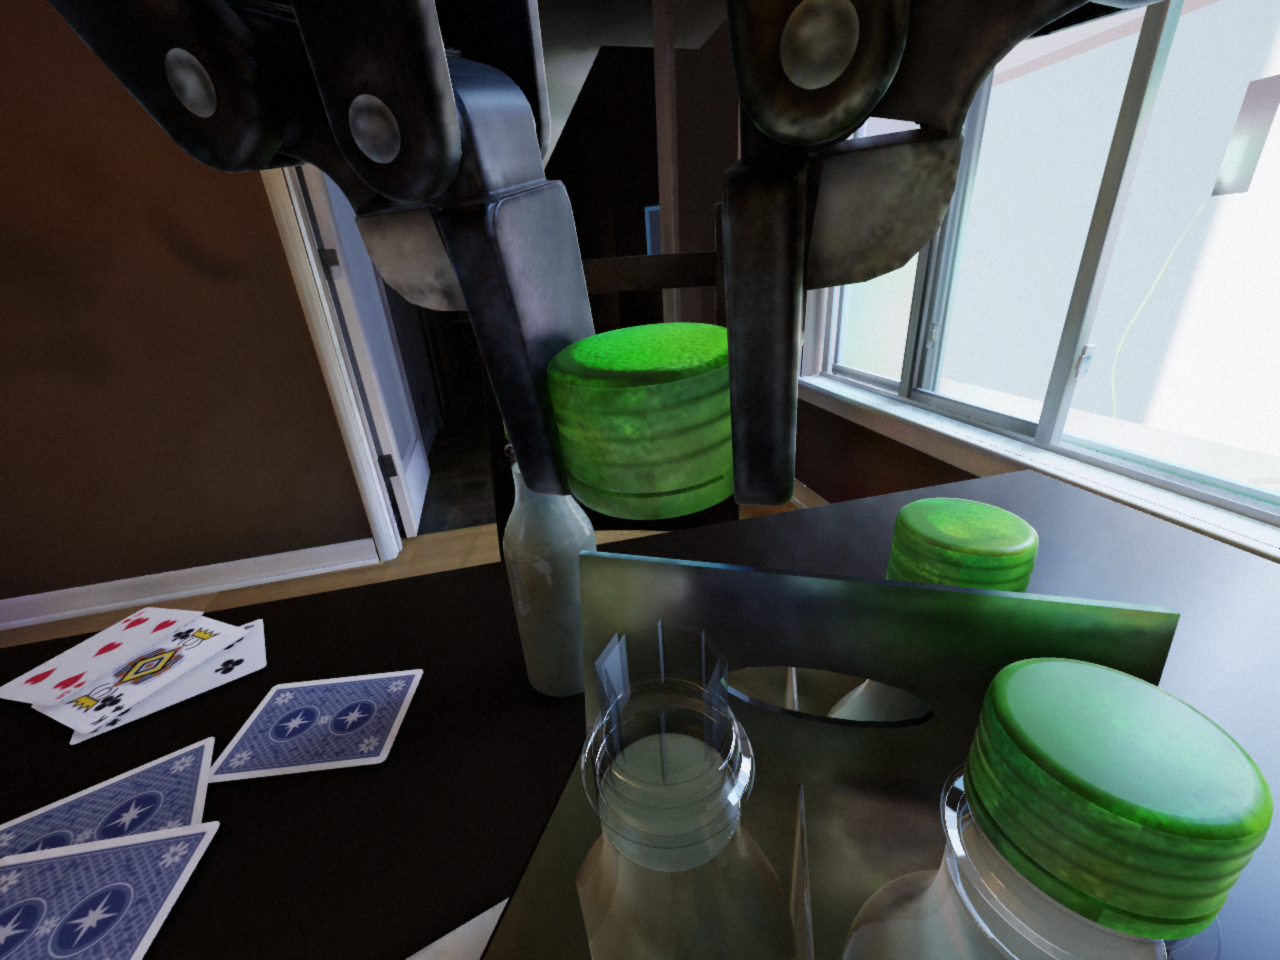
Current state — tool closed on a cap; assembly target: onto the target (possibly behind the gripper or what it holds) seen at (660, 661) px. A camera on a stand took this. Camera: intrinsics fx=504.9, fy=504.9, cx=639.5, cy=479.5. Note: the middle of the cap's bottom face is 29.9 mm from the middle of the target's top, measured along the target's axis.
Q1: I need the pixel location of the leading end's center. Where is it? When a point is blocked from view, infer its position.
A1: (659, 469)

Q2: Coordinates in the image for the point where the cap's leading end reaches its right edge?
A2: (750, 458)

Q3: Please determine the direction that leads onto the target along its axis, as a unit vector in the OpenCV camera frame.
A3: [0.07, 0.92, 0.39]

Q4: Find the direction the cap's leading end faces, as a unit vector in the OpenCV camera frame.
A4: [0.12, 0.86, 0.50]

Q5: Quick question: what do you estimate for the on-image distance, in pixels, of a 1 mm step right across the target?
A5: 6.4

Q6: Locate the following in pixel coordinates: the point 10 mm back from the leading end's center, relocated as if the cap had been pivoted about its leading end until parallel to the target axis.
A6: (655, 400)

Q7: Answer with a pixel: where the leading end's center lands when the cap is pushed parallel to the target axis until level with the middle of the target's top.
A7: (668, 636)

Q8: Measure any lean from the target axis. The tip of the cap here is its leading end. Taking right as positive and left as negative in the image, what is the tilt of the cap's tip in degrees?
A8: 3.3°

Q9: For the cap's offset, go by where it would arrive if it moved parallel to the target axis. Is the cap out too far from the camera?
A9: Yes

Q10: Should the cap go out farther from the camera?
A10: No

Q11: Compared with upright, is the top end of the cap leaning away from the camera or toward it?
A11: toward

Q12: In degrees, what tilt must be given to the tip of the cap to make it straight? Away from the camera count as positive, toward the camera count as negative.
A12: -6.9°
